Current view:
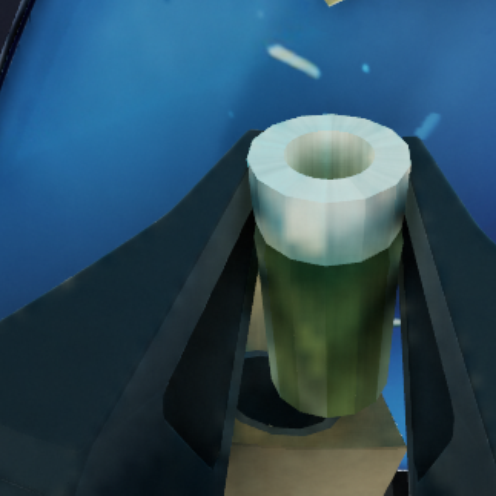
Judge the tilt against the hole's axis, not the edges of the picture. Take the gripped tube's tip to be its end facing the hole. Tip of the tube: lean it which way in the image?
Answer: Left
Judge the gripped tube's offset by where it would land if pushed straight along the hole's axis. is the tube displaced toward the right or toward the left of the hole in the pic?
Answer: toward the right
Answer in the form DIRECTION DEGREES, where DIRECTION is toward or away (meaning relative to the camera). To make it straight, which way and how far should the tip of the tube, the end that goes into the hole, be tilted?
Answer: toward 17.9
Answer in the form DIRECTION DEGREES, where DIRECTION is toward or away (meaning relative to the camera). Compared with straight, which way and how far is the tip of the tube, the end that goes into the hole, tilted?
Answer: away 17.9
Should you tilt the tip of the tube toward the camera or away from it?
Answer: toward
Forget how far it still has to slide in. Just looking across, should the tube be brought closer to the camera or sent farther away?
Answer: farther away
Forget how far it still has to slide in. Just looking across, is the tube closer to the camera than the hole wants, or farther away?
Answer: closer
